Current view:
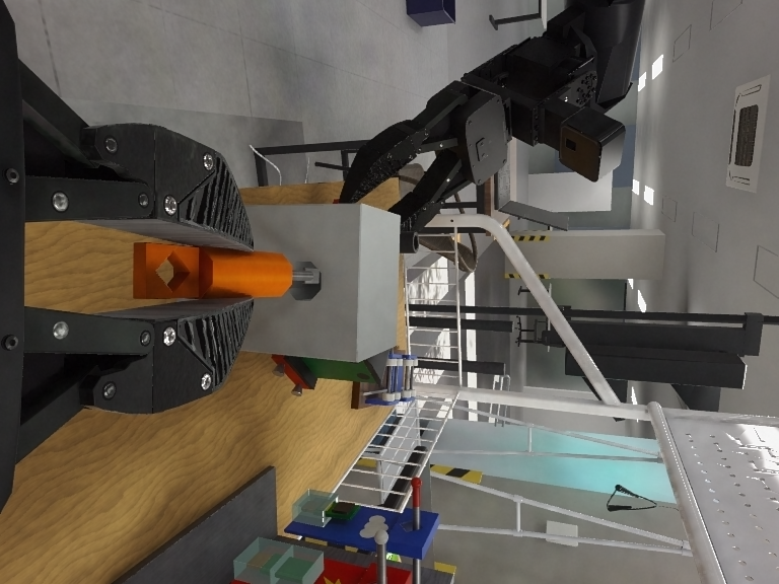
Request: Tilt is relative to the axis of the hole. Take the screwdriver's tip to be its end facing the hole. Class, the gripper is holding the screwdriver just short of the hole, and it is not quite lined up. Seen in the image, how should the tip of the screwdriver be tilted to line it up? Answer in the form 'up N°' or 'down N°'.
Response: up 2°
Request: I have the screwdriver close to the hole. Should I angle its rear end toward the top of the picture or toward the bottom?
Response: Bottom
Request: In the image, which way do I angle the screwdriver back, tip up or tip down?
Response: Tip up
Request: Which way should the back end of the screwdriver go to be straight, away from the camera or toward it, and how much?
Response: Toward the camera, 4 degrees.
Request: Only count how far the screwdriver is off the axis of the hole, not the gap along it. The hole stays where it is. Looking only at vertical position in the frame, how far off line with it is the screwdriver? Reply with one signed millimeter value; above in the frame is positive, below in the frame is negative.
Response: +2.2 mm
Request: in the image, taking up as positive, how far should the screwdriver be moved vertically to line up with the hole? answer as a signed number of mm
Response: -2.2 mm
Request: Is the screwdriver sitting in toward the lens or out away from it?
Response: in
